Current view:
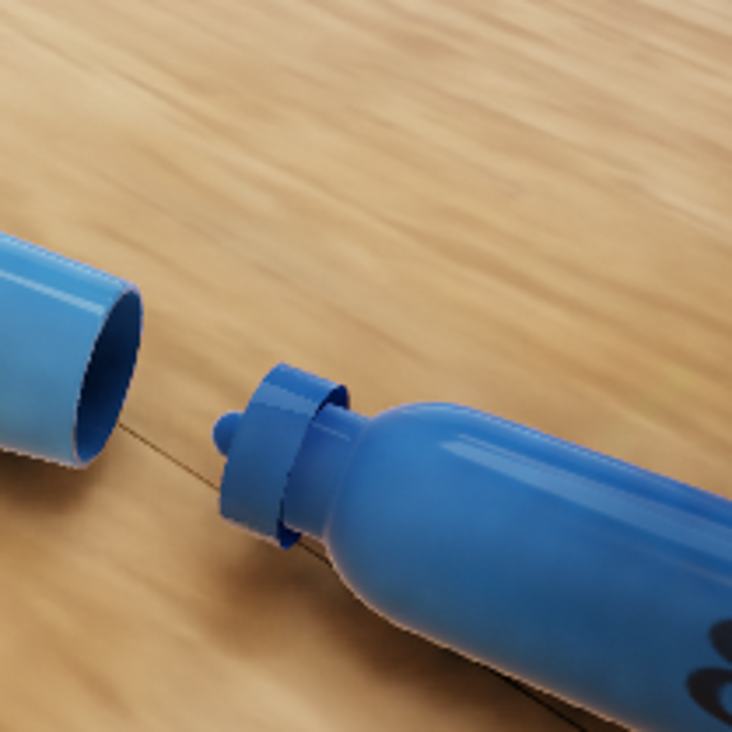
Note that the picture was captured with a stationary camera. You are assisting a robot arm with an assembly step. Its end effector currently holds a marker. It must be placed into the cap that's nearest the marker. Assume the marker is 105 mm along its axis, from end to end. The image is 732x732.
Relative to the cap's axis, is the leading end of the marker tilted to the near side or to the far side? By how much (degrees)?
Far side, 4°
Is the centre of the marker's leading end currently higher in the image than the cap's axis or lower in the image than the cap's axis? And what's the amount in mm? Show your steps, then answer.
Leading end at (214, 426), cap at (109, 375)
Gap along the axis ≈ 9.5 mm
Pushed straight in, it lands at (99, 389)
Its miss has a component of 16.2 px toward the bottom of the picture
Scale that way ≈ 12.72 px/mm
Offset = 16.2 / 12.72 = 1.3 mm
=> Lower, 1.3 mm
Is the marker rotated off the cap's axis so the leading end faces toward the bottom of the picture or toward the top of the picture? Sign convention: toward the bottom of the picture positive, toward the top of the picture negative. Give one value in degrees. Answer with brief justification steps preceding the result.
Leading end at (214, 426)
30 mm back along its center line: (602, 582)
If it were straight, that would be at (613, 554)
The difference has a component of 29.6 px toward the bottom of the picture
At about 14.24 px/mm, that's 29.6 / 14.24 = 2.1 mm
Its tail end leans asin(2.1 / 30) = 4° that way, so its leading end points toward the top of the picture
=> -4
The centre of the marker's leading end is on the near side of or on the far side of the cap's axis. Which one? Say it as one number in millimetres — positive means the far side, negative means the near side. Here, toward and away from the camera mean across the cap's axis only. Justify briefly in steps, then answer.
Leading end at (214, 426), cap at (109, 375)
Gap along the axis ≈ 9.5 mm
Pushed straight in, it lands at (99, 389)
Its miss has a component of 5.6 px to the near side
Scale that way ≈ 3.31 px/mm
Offset = 5.6 / 3.31 = 1.7 mm
=> -1.7
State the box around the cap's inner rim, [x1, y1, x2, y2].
[74, 291, 141, 461]
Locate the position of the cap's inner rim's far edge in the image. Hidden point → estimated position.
(130, 382)
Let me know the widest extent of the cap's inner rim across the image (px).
177 px
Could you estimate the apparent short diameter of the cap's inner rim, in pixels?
46 px
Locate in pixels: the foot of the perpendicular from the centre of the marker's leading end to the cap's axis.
(223, 412)
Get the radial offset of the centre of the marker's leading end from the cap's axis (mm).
2.1 mm
